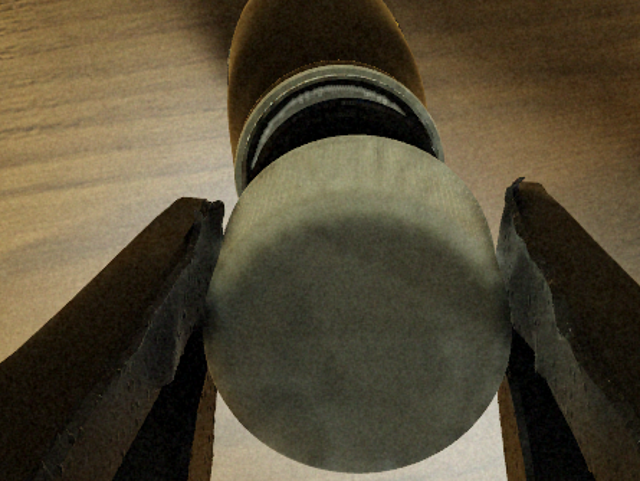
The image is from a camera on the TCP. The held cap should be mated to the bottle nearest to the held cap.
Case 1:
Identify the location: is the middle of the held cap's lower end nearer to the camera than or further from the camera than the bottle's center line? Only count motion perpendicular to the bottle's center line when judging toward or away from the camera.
Further

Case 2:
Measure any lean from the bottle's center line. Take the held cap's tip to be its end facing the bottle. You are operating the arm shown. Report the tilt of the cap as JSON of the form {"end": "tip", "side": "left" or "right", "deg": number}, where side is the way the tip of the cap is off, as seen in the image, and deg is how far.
{"end": "tip", "side": "right", "deg": 6}

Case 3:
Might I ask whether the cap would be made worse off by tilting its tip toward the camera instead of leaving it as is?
Yes

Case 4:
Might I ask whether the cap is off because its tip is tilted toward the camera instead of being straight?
Yes
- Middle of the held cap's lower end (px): (357, 264)
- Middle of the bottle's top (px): (347, 194)
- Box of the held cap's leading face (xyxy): [222, 134, 493, 386]
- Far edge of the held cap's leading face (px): (390, 383)
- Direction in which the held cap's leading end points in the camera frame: [0.01, -0.21, 0.98]
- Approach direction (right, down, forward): [-0.07, -0.10, 0.99]
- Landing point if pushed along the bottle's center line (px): (347, 224)
